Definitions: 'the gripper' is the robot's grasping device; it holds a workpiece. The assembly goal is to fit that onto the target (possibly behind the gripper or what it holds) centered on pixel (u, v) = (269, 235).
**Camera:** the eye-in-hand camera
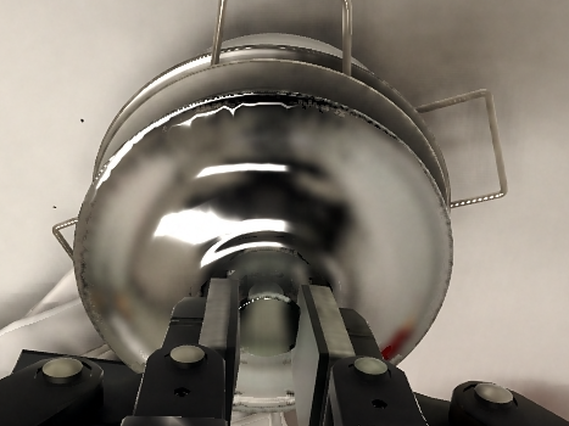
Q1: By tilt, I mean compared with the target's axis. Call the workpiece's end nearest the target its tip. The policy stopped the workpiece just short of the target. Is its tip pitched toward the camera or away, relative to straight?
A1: Its tip is pitched away from the camera.
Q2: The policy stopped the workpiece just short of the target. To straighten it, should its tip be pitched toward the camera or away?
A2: Its tip should be pitched toward the camera.
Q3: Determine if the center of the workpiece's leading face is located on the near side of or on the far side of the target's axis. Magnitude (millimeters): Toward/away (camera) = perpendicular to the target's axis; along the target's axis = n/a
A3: far side, 1.4 mm
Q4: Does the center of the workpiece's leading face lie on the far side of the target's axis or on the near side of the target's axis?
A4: far side
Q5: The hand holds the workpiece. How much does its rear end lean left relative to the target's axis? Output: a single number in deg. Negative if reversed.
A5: -3
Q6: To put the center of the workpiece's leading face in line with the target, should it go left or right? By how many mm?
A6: right, 0.1 mm
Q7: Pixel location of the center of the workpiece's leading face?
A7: [265, 276]
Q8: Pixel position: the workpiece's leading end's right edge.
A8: [448, 285]
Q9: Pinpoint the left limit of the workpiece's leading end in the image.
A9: [74, 267]
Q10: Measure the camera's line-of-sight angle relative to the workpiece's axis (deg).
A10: 33°
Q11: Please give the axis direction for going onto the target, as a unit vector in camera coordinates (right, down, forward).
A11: [0.03, -0.59, 0.81]
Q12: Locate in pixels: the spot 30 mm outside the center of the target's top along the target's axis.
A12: [263, 308]
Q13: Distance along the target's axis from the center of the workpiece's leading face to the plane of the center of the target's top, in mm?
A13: 16.4 mm
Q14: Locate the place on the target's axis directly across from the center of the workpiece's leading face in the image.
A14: [266, 272]
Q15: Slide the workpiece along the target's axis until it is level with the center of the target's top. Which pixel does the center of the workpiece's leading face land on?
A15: [268, 239]
